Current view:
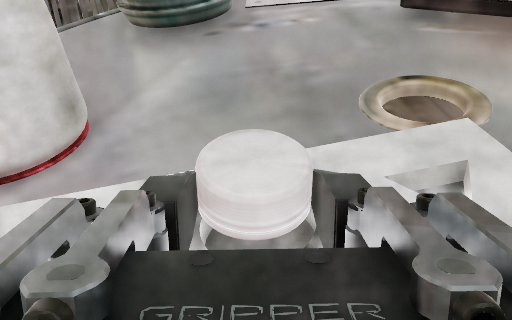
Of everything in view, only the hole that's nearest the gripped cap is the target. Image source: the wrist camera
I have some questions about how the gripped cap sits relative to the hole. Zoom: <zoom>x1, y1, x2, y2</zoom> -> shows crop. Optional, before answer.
<zoom>180, 120, 370, 310</zoom>
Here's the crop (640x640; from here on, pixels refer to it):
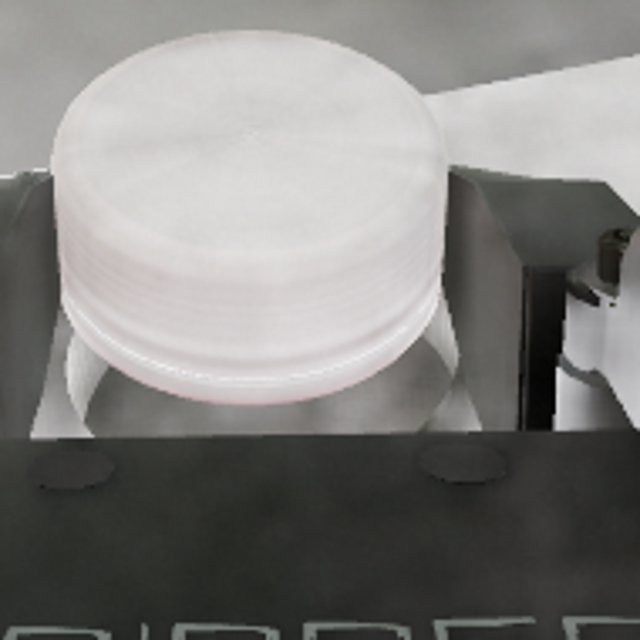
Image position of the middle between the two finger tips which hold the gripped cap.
[248, 178]
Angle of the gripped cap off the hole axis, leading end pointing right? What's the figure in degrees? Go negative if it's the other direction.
-5
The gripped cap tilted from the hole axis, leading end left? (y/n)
Yes
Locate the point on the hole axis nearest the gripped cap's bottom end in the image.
[256, 297]
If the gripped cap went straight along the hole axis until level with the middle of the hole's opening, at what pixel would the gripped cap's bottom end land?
[255, 306]
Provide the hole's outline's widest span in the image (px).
394 px
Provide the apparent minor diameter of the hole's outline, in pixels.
270 px
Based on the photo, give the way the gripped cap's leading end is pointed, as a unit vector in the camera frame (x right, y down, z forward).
[0.00, 0.78, 0.62]
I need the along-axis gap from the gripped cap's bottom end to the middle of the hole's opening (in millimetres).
6 mm
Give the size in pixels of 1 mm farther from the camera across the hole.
6.2
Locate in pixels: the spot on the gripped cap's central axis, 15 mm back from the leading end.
[250, 159]
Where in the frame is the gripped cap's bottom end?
[249, 263]
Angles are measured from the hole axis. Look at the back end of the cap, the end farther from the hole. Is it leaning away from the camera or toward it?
Toward it
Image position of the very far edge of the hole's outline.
[247, 221]
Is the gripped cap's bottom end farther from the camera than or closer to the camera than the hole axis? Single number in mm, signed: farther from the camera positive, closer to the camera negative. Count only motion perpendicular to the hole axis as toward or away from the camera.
6
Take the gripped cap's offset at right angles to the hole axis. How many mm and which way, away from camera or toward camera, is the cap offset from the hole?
6 mm away from the camera.
